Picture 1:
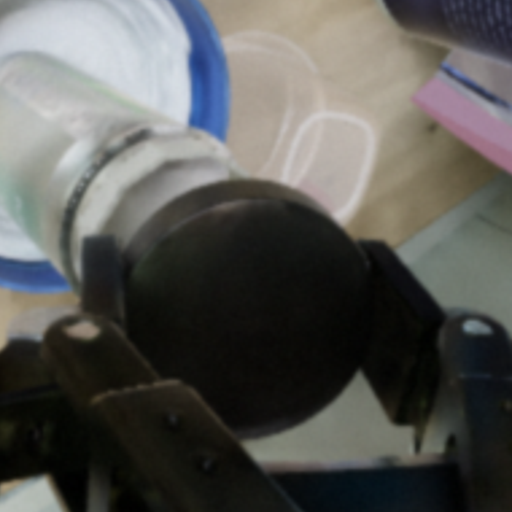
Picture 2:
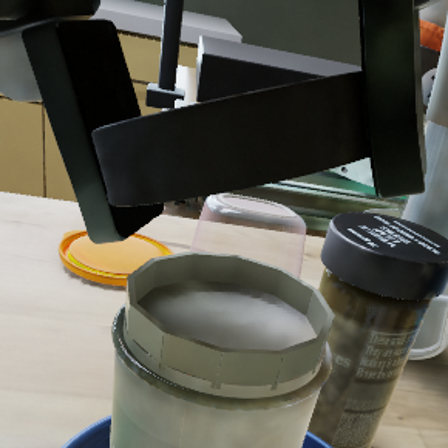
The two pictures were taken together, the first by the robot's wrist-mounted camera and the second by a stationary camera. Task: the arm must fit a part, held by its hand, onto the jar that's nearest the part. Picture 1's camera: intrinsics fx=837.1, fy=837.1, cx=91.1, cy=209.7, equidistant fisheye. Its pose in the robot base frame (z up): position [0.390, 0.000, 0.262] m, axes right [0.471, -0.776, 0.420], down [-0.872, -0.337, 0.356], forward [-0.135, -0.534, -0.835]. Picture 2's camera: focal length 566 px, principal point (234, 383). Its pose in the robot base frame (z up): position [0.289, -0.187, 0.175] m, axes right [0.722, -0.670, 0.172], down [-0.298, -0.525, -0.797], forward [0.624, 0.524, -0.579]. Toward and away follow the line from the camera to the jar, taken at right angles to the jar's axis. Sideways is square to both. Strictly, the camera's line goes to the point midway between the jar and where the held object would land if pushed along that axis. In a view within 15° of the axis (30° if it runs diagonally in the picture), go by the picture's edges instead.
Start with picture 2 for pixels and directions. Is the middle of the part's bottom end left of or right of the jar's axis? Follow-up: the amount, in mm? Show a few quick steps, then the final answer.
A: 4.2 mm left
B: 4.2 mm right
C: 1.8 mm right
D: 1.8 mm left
Leading end at (244, 174), jar at (231, 295)
Gap along the axis ≈ 25.1 mm
Pushed straight on, it lands at (222, 295)
Its miss has a component of 8.4 px left
Scale that way ≈ 4.78 px/mm
Offset = 8.4 / 4.78 = 1.8 mm
Answer: D
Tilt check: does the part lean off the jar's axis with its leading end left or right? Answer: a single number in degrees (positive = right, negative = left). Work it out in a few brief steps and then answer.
Leading end at (244, 174)
10 mm back along its center line: (234, 115)
If it were straight, that would be at (255, 116)
The difference has a component of 20.8 px left
At about 5.74 px/mm, that's 20.8 / 5.74 = 3.6 mm
Its tail end leans asin(3.6 / 10) = 21° that way, so its leading end points right
Answer: 21
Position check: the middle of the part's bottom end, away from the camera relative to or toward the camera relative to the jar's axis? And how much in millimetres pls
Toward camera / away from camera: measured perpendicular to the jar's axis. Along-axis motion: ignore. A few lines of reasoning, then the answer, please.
Picture 2: leading end at (244, 174), jar at (231, 295)
Picture 1: leading end at (237, 301), jar at (180, 245)
Let g be the gap along the axis, d the offset away from picture 2's camera, and s the offset to the right in picture 2
s ≈ -1.8 mm
In picture 2 it looks 22.0 mm out along the axis: 0.89 g + 0.45 d = 22.0
In picture 1 it looks 15.7 mm out along the axis: 0.64 g - 0.62 d + 0.45 s = 15.7
Solving: g = 25.1 mm, d = -0.7 mm
Answer: Toward, 0.7 mm
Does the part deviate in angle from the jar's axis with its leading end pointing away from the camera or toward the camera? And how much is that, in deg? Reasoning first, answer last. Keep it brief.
If it were straight, the part would be seen about 75° from end-on
It's seen about 86° from end-on
Its tail end leans 86 - 75 = 11° away from the camera, so its leading end points toward the camera
Answer: Toward, 11 degrees
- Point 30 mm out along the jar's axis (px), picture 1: (258, 305)
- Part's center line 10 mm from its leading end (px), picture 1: (247, 323)
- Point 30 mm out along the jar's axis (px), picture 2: (259, 147)
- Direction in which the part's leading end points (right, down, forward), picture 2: [0.19, 0.89, 0.41]
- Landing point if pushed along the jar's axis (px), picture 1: (173, 251)
